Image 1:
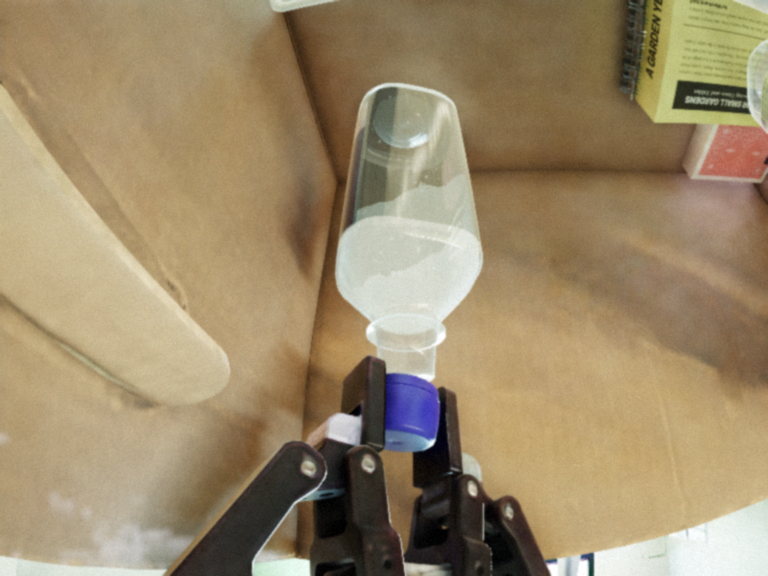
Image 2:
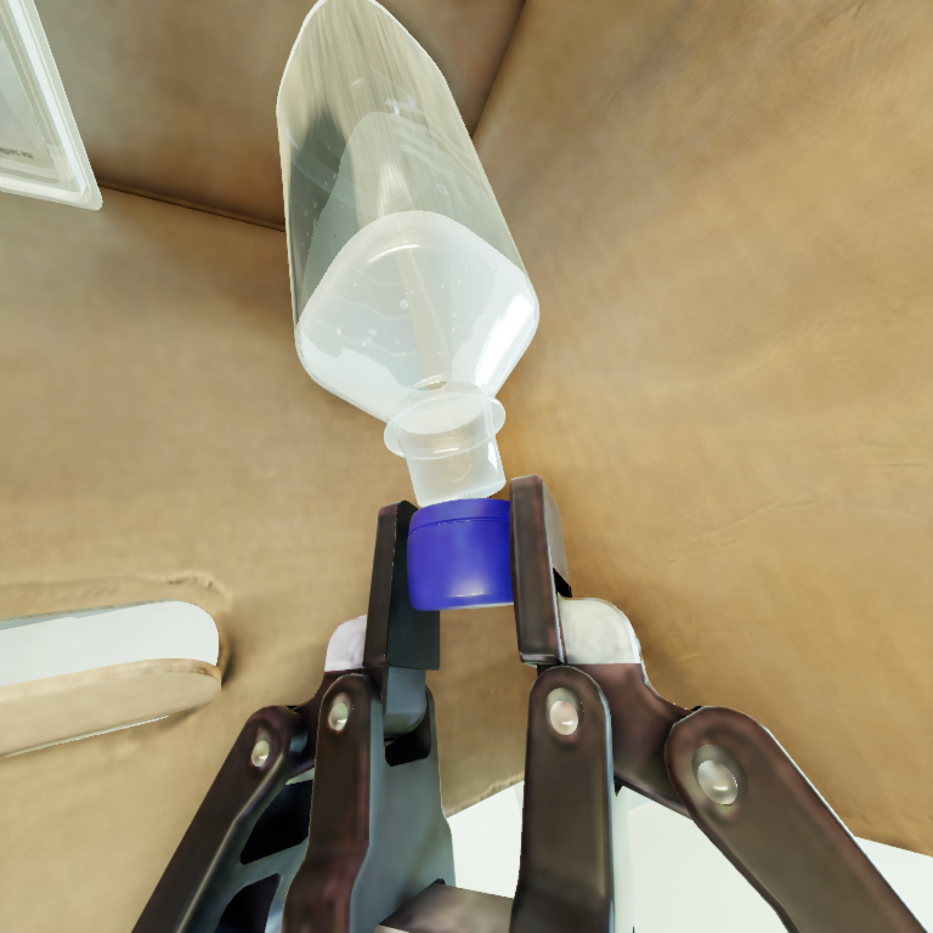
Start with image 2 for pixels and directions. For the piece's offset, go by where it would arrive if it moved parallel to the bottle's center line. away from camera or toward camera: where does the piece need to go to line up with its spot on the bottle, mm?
toward camera, 2 mm

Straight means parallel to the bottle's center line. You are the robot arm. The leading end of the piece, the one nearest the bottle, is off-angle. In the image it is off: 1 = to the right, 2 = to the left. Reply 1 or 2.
1

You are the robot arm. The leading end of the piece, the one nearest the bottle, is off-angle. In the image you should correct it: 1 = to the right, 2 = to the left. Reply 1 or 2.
2
